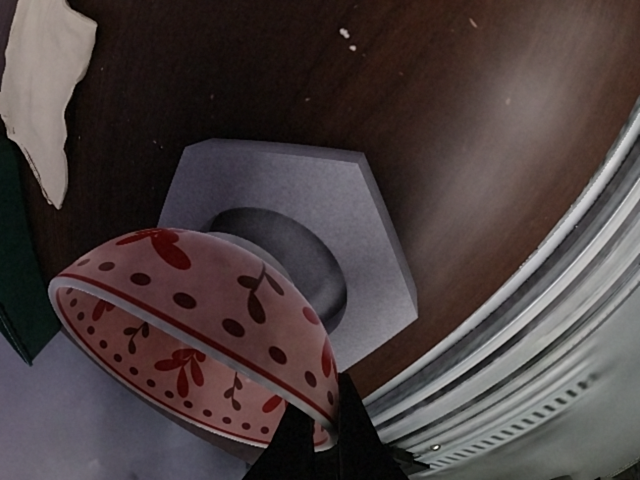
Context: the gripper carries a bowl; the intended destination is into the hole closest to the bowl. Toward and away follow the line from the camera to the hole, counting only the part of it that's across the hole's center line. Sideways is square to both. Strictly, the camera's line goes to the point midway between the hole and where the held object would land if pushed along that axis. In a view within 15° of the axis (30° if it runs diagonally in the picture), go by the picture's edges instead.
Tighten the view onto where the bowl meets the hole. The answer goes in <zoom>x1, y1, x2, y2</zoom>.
<zoom>80, 50, 460, 430</zoom>
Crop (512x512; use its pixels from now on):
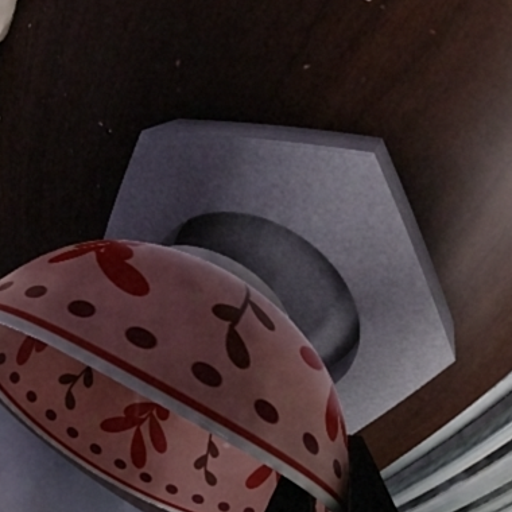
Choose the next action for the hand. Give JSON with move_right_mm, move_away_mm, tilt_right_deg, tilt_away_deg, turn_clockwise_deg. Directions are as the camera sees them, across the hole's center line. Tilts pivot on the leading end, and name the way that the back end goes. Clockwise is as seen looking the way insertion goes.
{"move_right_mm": 11.1, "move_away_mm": -0.1, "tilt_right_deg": -7, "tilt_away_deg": -9, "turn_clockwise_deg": 0}
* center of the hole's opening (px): (246, 319)
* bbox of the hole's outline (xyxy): [151, 212, 359, 399]
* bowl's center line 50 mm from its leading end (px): (141, 444)
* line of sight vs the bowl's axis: 55°
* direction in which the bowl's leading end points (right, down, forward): [0.22, -0.62, 0.75]
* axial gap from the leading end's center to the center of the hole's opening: 7.5 mm
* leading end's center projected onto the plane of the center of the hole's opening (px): (220, 300)
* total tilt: 12°
